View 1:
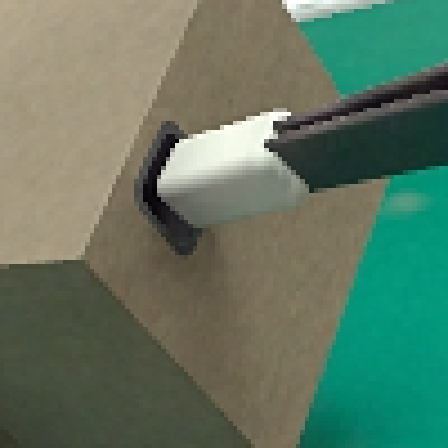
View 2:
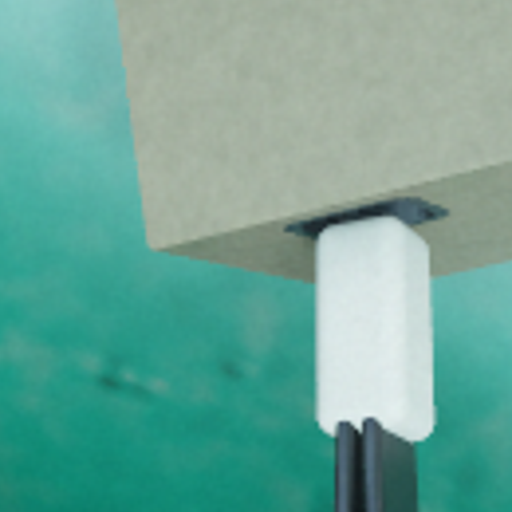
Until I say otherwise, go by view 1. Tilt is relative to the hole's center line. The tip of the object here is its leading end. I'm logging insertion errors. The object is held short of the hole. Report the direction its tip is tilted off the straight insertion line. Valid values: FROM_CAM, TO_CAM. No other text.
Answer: FROM_CAM

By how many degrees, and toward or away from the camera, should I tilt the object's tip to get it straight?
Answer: 11 degrees, toward the camera.

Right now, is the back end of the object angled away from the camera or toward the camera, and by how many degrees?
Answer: Toward the camera, 11 degrees

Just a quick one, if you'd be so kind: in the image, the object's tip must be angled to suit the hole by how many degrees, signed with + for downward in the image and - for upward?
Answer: -6°

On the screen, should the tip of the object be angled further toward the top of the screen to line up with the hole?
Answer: Yes
